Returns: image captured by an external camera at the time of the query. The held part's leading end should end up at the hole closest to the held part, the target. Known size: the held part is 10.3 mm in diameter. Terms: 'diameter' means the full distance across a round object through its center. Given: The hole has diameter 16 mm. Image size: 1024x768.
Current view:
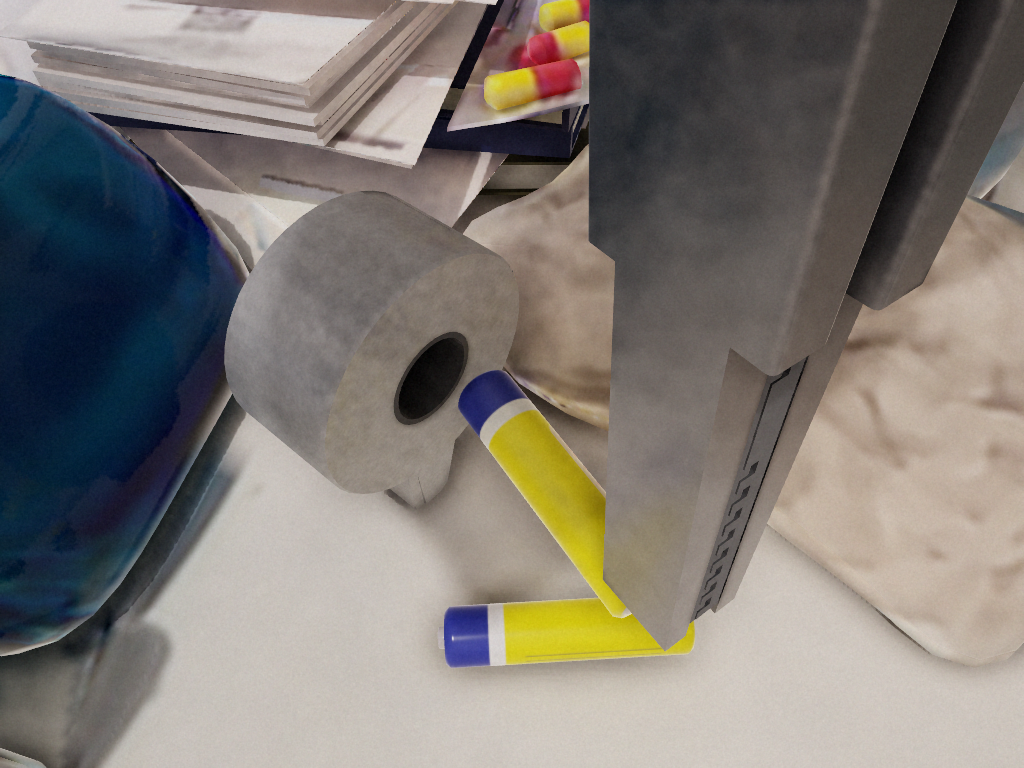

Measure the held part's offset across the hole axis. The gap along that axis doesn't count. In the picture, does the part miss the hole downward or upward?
It misses upward in the picture.

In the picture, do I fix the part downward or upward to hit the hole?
Fix it downward in the picture.

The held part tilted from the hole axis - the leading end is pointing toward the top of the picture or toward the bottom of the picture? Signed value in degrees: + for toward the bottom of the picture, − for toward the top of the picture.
-15.5

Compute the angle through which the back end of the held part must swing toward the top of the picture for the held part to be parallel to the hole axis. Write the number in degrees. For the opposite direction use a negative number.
15.5

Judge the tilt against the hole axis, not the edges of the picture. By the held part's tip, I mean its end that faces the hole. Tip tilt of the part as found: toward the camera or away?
As found, the tip is tilted 6.4° away from the camera.

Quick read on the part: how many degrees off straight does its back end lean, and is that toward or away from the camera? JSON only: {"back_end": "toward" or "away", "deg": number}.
{"back_end": "toward", "deg": 6.4}

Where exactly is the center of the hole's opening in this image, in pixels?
(432, 379)

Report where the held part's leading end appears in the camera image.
(477, 384)

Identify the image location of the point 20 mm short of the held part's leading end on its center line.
(545, 471)

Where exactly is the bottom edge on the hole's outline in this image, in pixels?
(405, 418)

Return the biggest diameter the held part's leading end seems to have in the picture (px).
54

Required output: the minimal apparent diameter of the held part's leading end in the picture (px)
28

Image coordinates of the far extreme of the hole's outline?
(450, 390)

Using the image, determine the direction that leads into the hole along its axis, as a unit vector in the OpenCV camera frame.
[-0.77, -0.50, 0.39]

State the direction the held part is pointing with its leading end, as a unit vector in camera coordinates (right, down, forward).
[-0.55, -0.68, 0.48]

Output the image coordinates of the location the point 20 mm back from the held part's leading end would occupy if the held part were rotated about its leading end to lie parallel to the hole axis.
(572, 448)

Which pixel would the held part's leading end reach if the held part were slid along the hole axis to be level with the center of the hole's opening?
(448, 364)

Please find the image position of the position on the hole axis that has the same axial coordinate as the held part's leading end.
(461, 399)
